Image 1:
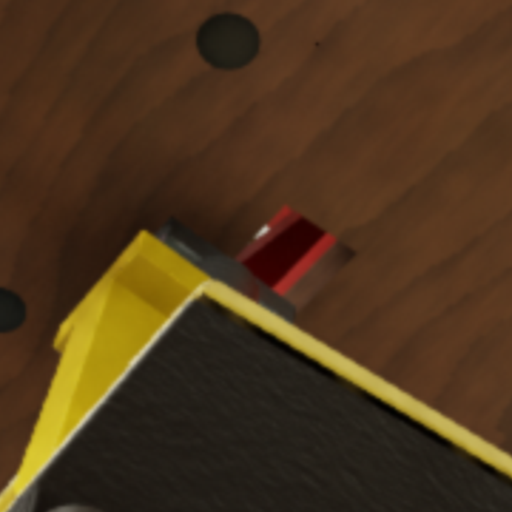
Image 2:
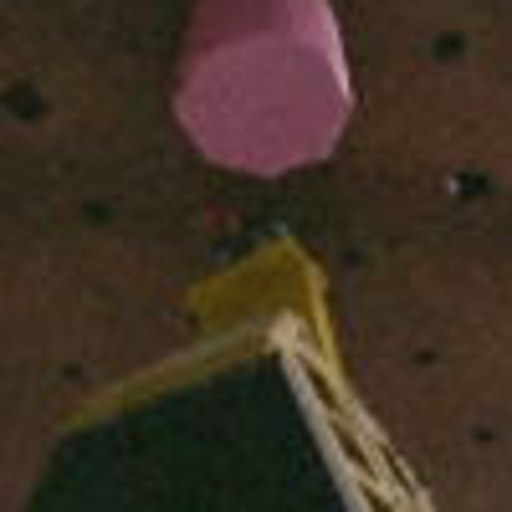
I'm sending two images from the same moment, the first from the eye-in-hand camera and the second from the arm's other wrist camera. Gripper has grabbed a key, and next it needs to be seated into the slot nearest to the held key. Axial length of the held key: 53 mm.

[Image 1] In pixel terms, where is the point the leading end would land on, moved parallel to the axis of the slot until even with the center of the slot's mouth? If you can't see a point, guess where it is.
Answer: [224, 261]
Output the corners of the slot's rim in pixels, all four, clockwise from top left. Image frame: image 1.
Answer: [287, 204], [356, 250], [247, 361], [179, 318]
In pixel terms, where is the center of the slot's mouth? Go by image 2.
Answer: [228, 236]
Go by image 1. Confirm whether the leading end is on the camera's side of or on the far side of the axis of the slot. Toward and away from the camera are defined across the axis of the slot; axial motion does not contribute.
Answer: camera's side
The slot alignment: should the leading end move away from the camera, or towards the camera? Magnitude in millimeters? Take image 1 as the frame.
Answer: away, 2.7 mm
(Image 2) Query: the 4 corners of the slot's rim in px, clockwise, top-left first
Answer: [188, 217], [223, 201], [267, 254], [233, 268]
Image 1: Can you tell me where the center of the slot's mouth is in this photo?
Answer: [266, 285]
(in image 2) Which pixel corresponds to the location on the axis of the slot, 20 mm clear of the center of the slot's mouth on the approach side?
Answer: [223, 306]
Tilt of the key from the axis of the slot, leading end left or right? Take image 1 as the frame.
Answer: right
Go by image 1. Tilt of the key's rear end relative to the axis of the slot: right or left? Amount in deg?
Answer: left, 5 deg
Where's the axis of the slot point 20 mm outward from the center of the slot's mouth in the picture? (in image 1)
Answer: [259, 410]
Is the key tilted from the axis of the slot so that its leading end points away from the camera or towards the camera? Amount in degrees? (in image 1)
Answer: away, 6 deg
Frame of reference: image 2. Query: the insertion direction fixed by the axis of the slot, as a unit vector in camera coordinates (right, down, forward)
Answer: [-0.01, -0.61, 0.79]
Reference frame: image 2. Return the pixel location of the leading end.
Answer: [247, 233]
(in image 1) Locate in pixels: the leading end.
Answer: [223, 273]
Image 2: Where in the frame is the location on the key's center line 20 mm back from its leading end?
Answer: [258, 302]
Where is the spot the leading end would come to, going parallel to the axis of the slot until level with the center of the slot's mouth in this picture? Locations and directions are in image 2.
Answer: [248, 226]
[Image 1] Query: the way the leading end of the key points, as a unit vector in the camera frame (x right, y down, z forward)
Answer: [0.16, -0.57, 0.80]
